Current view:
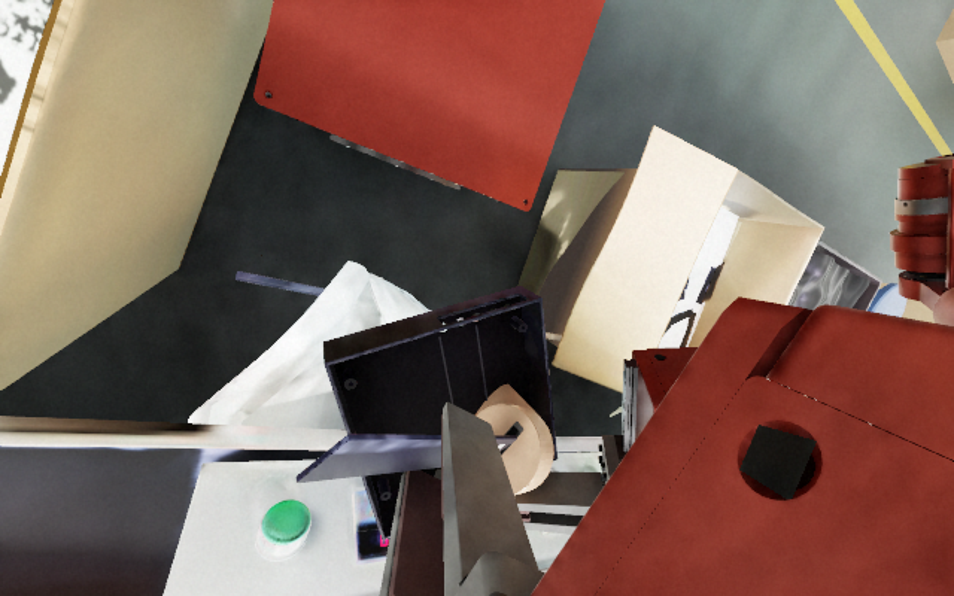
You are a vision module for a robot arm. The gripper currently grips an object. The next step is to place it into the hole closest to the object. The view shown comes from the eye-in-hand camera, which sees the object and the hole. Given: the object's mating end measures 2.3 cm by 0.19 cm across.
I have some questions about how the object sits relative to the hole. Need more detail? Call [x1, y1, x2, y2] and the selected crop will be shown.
[380, 390, 550, 560]
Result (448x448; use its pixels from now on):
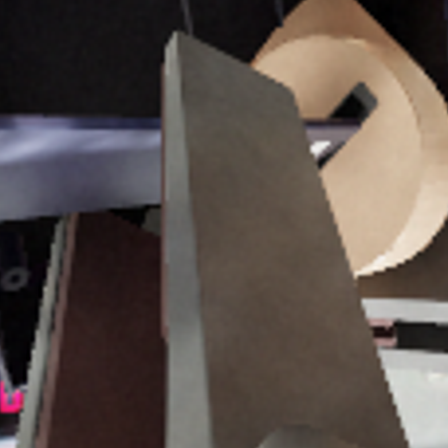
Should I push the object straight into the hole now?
Not yet. Roll the object 12.6 deg counterclockwise, as seen from its back end. Then push it straight in.
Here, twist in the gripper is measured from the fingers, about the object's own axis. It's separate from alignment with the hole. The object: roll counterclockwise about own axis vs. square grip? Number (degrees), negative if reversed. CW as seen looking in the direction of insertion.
-19.9
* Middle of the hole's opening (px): (316, 151)
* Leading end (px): (316, 155)
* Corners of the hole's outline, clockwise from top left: (352, 91), (369, 112), (280, 212), (265, 190)
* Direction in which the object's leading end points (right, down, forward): [0.51, 0.30, 0.80]
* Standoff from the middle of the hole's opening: 0 mm
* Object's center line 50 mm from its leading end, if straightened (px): (160, 159)
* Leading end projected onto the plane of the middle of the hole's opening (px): (316, 155)
